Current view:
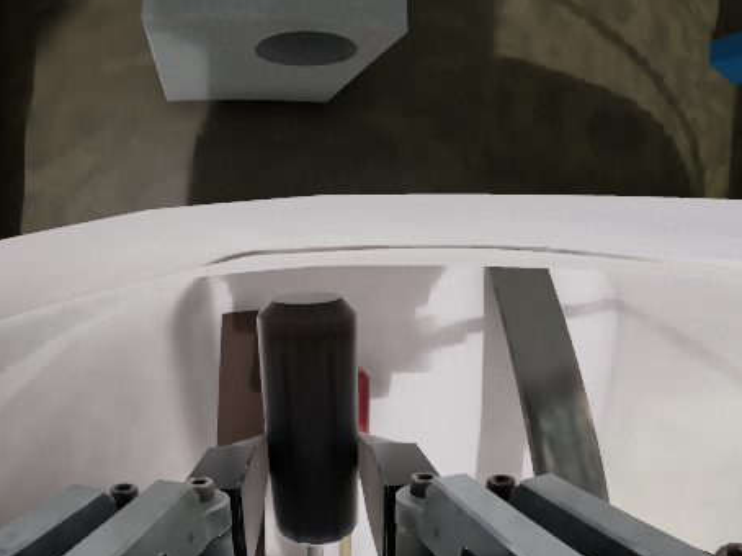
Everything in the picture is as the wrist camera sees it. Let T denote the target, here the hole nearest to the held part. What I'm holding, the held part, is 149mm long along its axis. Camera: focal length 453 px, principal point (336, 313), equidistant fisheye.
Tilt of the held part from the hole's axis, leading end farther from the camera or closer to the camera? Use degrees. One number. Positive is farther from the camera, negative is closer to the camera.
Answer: 1
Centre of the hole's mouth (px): (306, 50)
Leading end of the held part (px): (307, 296)
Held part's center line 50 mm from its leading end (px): (311, 459)
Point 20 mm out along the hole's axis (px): (305, 117)
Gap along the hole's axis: 68.9 mm
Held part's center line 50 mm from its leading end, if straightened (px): (310, 458)
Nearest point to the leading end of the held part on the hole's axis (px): (306, 295)
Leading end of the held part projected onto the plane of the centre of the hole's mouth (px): (306, 48)
